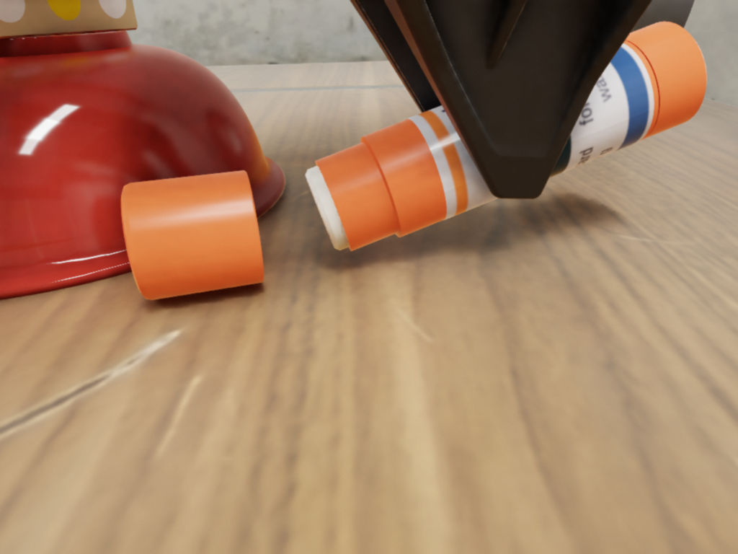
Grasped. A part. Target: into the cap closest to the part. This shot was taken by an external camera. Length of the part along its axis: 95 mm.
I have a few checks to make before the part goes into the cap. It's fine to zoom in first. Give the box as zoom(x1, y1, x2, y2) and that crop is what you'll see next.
zoom(230, 60, 570, 400)
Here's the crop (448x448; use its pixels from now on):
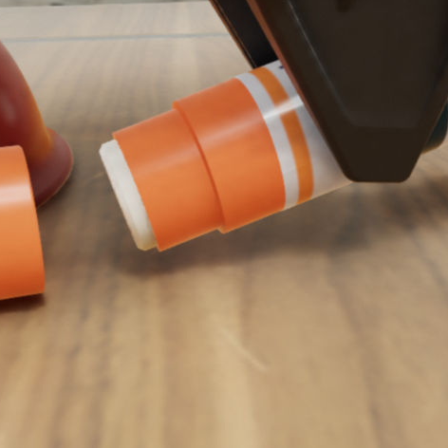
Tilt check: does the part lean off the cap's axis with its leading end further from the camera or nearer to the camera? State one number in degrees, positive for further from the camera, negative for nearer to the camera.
10
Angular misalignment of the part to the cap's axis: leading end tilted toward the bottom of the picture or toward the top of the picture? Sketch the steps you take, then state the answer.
Leading end at (118, 200)
30 mm back along its center line: (268, 141)
If it were straight, that would be at (268, 180)
The difference has a component of 38.0 px toward the top of the picture
At about 5.3 px/mm, that's 38.0 / 5.3 = 7.2 mm
Its rear end leans asin(7.2 / 30) = 14° that way, so its leading end points toward the bottom of the picture
Answer: Down
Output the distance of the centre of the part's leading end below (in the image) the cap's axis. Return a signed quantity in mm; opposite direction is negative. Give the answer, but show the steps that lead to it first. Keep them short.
Leading end at (118, 200), cap at (32, 219)
Gap along the axis ≈ 16.1 mm
Pushed straight in, it lands at (30, 211)
Its miss has a component of 8.2 px toward the top of the picture
Scale that way ≈ 5.69 px/mm
Offset = 8.2 / 5.69 = 1.4 mm
Answer: -1.4
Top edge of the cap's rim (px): (21, 152)
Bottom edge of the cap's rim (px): (42, 286)
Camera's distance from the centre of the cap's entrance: 12.4 cm
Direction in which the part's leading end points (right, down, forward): [-0.93, 0.37, -0.06]
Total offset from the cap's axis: 1.9 mm
